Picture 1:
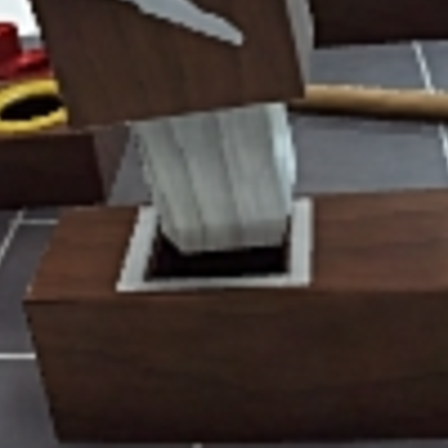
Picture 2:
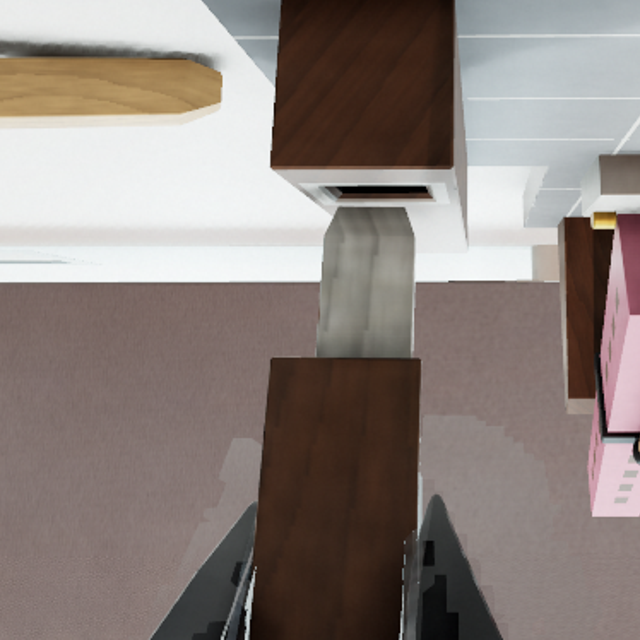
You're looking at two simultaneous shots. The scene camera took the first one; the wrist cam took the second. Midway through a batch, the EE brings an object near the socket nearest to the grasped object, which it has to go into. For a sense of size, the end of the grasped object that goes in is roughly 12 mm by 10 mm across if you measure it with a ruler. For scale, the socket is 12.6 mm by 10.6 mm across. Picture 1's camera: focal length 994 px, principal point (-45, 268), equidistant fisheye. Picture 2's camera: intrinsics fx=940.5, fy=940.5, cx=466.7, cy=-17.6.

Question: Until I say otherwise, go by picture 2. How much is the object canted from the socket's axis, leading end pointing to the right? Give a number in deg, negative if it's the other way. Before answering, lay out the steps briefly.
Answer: Leading end at (373, 215)
30 mm back along its center line: (359, 511)
If it were straight, that would be at (364, 507)
The difference has a component of 5.0 px to the left
At about 9.7 px/mm, that's 5.0 / 9.7 = 0.5 mm
Its back end leans asin(0.5 / 30) = 1° that way, so its leading end points to the right
So: 1

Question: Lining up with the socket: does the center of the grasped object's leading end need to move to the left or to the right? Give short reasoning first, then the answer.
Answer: Leading end at (373, 215), socket at (379, 194)
Gap along the axis ≈ 2.1 mm
Pushed straight in, it lands at (374, 196)
Its miss has a component of 5.6 px to the left
Scale that way ≈ 8.66 px/mm
Offset = 5.6 / 8.66 = 0.6 mm
So: Right

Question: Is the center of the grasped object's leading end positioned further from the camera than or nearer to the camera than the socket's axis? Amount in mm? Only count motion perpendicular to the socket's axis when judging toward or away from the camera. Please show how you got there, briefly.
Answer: Picture 2: leading end at (373, 215), socket at (379, 194)
Picture 1: leading end at (237, 227), socket at (219, 242)
Let g be the gap along the axis, d the offset away from picture 2's camera, and s the offset to the right in picture 2
s ≈ -0.6 mm
In picture 2 it looks 2.4 mm out along the axis: 0.99 g + 0.13 d = 2.4
In picture 1 it looks 1.9 mm across the axis (right is positive): 0.97 d + 0.25 s = 1.9
Solving: g = 2.1 mm, d = 2.1 mm
So: Further, 2.1 mm

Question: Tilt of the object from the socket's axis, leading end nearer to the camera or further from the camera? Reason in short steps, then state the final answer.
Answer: Leading end at (373, 215)
30 mm back along its center line: (359, 511)
If it were straight, that would be at (364, 507)
The difference has a component of 4.6 px nearer to the camera
At about 1.7 px/mm, that's 4.6 / 1.7 = 2.7 mm
Its back end leans asin(2.7 / 30) = 5° that way, so its leading end points further from the camera
So: Further

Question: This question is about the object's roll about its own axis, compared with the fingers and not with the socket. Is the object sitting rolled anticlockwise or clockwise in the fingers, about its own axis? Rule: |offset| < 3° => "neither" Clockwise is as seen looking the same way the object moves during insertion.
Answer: neither
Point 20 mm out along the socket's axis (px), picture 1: (192, 49)
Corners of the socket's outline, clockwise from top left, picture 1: (159, 217), (288, 210), (285, 272), (143, 277)
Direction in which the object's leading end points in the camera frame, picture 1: [0.32, 0.83, 0.46]
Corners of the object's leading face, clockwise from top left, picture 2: (332, 205), (410, 206), (410, 225), (339, 224)
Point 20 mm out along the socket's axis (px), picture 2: (374, 383)
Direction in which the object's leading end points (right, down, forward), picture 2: [0.01, -0.90, 0.43]
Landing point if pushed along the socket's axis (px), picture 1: (239, 246)
